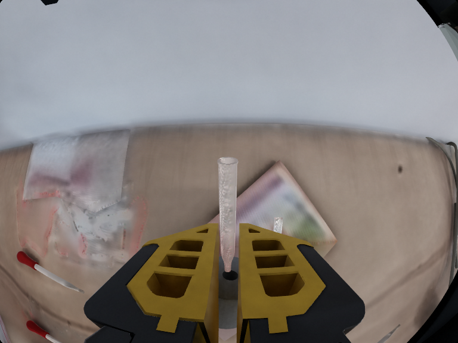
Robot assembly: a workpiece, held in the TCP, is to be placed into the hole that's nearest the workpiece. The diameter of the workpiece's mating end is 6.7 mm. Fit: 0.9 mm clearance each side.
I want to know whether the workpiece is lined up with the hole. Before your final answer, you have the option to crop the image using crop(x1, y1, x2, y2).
crop(190, 200, 290, 300)
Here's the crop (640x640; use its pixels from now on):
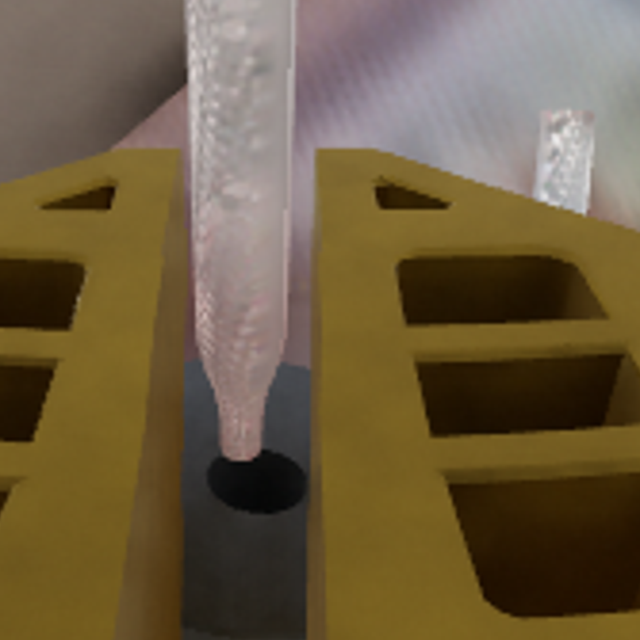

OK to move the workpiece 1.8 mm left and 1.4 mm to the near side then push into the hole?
Not yet. That move goes the wrong way. Tilt the workpiece's rear end 5° right and 14° to the far side, pivoting on its leading end. Shift the workpiece 1.8 mm right and 1.4 mm to the near side. Then slide it straight in.
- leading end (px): (241, 445)
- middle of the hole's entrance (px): (257, 480)
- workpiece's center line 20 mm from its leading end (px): (241, 287)
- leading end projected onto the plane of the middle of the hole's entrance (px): (237, 466)
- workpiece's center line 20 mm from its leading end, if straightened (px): (271, 250)
